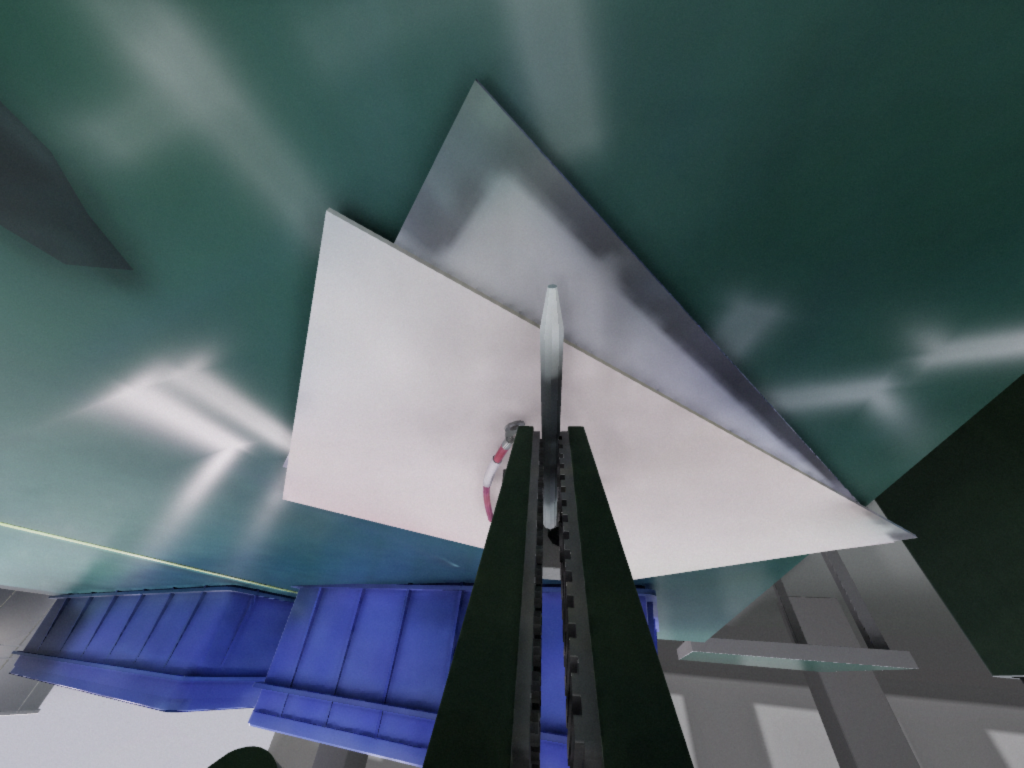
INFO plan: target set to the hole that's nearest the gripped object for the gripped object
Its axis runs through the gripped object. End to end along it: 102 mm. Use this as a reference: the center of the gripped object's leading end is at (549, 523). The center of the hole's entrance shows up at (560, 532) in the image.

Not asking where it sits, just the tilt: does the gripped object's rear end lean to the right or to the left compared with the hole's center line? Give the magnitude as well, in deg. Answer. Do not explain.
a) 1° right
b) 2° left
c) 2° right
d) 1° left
b
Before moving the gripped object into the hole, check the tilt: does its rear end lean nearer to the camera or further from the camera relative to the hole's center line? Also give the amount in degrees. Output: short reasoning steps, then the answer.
If it were straight, the gripped object would be seen about 18° from end-on
It's seen about 26° from end-on
Its rear end leans 26 - 18 = 8° further from the camera, so its leading end points nearer to the camera
Answer: further, 8°
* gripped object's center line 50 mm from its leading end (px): (550, 447)
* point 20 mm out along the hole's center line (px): (563, 516)
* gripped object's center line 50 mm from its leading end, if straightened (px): (553, 467)
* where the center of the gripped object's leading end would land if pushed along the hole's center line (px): (549, 530)
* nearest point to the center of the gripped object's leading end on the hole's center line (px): (561, 525)
